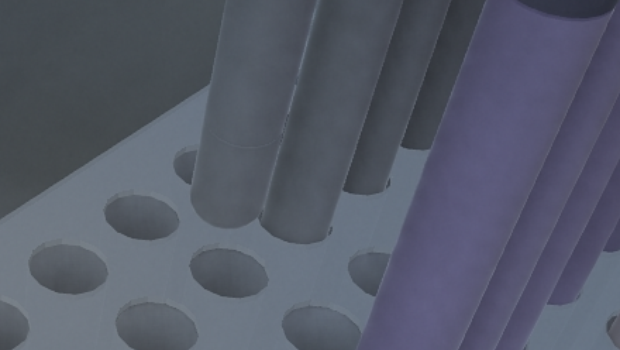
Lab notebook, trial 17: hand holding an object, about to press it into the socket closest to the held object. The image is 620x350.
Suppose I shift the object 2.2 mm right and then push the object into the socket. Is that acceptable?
No. Tilt the object's tail end 5.6° away from the camera, pivoting on its lower end. Then make that move, and guide it straight in.
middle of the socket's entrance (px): [229, 269]
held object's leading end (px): [225, 206]
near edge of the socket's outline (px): [223, 296]
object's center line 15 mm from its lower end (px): [247, 107]
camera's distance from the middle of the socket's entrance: 15.8 cm
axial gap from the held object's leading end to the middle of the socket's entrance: 9.6 mm
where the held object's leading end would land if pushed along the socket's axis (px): [211, 267]
